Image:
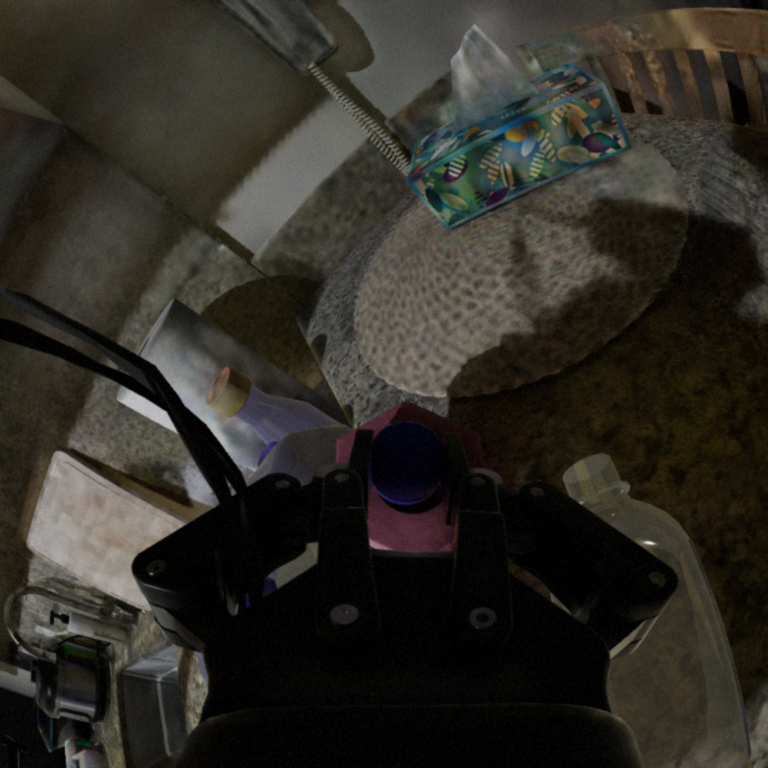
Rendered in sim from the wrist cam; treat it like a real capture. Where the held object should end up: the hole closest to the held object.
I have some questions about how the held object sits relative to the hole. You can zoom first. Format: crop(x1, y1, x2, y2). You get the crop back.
crop(280, 370, 460, 550)
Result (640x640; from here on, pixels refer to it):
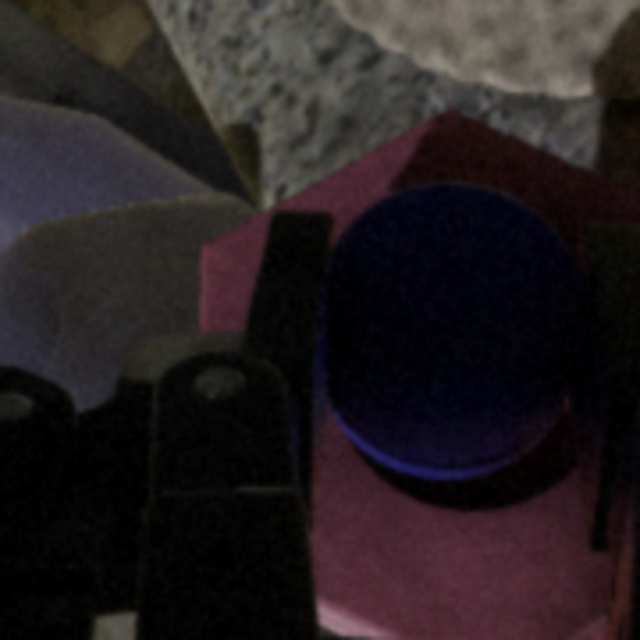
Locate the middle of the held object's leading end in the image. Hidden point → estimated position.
[445, 363]
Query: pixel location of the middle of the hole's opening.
[472, 377]
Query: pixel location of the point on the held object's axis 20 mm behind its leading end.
[454, 283]
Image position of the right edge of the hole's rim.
[607, 406]
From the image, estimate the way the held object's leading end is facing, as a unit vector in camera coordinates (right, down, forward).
[0.00, 0.64, 0.77]
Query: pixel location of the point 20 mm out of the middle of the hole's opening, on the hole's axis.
[486, 321]
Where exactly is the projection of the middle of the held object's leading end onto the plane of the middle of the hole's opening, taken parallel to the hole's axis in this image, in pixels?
[442, 375]
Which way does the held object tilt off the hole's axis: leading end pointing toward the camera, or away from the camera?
toward
